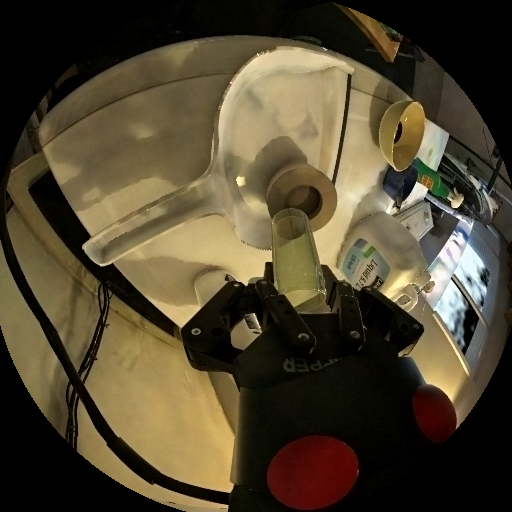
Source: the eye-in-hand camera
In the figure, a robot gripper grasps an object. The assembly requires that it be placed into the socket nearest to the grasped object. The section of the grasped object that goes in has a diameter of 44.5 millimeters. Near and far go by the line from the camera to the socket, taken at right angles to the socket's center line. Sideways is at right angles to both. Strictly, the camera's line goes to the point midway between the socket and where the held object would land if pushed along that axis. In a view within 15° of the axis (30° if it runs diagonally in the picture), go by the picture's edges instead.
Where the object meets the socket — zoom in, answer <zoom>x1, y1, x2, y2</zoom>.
<zoom>180, 160, 360, 340</zoom>
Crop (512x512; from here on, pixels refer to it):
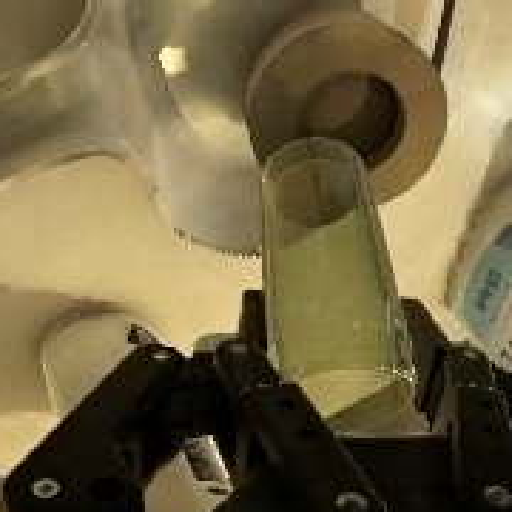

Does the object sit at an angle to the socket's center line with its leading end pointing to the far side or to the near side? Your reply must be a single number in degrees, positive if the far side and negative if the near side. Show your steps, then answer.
Leading end at (313, 180)
50 mm back along its center line: (326, 270)
If it were straight, that would be at (331, 250)
The difference has a component of 18.3 px to the far side
At about 2.36 px/mm, that's 18.3 / 2.36 = 7.8 mm
Its tail end leans asin(7.8 / 50) = 9° that way, so its leading end points to the near side
=> -9

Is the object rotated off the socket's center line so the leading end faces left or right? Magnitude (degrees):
Right, 5 degrees

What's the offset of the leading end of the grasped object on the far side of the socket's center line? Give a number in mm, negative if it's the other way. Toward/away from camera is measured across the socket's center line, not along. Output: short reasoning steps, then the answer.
Leading end at (313, 180), socket at (351, 124)
Gap along the axis ≈ 4.8 mm
Pushed straight in, it lands at (312, 175)
Its miss has a component of 33.9 px to the far side
Scale that way ≈ 2.19 px/mm
Offset = 33.9 / 2.19 = 15.5 mm
=> 15.5
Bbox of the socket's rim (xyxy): [295, 70, 405, 174]
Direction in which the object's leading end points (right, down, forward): [0.04, -0.74, 0.67]
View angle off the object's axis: 38 degrees
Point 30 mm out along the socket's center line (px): (368, 155)
